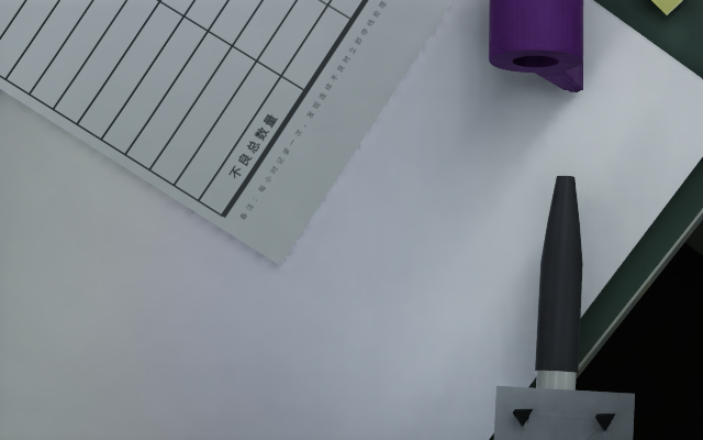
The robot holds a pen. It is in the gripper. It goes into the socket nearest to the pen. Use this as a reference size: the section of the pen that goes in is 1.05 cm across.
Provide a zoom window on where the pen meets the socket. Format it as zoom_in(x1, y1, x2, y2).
zoom_in(333, 0, 703, 370)
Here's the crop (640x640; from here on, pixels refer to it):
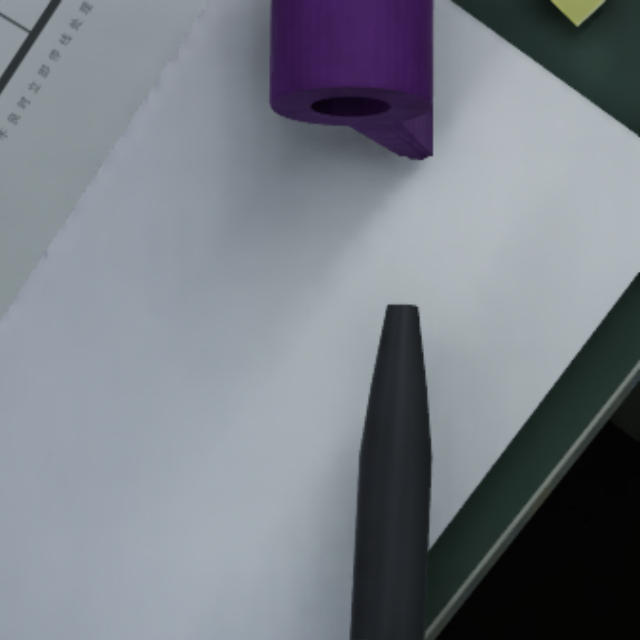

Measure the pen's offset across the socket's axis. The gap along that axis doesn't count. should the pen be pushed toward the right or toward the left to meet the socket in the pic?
toward the left

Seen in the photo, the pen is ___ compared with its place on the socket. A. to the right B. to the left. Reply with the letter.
A

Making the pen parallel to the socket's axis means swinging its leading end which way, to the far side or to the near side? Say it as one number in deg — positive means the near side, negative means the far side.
-3

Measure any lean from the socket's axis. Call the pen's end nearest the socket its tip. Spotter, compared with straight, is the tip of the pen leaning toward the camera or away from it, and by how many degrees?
Toward the camera, 3°

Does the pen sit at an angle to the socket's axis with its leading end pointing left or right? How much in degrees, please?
2 deg right

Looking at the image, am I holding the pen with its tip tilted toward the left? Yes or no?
No

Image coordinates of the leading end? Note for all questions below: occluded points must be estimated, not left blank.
(402, 304)

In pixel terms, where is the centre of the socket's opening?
(350, 106)

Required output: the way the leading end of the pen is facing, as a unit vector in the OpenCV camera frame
[0.06, -0.99, 0.11]

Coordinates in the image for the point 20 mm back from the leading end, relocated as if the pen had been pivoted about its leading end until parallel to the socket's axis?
(401, 441)
